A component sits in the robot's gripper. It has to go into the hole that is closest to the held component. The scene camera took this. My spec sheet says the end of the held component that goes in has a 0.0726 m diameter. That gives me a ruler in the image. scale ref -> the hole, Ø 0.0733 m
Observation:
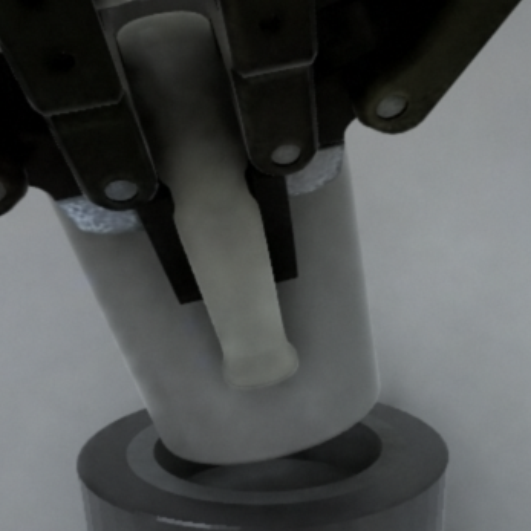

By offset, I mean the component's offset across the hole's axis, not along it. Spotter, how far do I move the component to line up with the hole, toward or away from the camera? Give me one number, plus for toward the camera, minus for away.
-3.0 mm
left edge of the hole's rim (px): (153, 446)
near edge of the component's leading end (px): (277, 459)
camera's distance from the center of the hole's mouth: 25.4 cm
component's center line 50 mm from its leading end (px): (226, 251)
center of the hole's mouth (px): (270, 443)
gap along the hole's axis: 13.3 mm
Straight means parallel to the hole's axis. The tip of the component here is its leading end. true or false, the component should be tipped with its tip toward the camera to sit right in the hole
true
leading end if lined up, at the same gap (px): (269, 405)
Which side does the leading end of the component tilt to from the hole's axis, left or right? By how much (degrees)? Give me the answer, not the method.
right, 13°
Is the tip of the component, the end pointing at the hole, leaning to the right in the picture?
Yes
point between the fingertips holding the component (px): (227, 253)
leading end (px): (272, 408)
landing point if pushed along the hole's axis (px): (274, 447)
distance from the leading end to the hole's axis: 3.1 mm
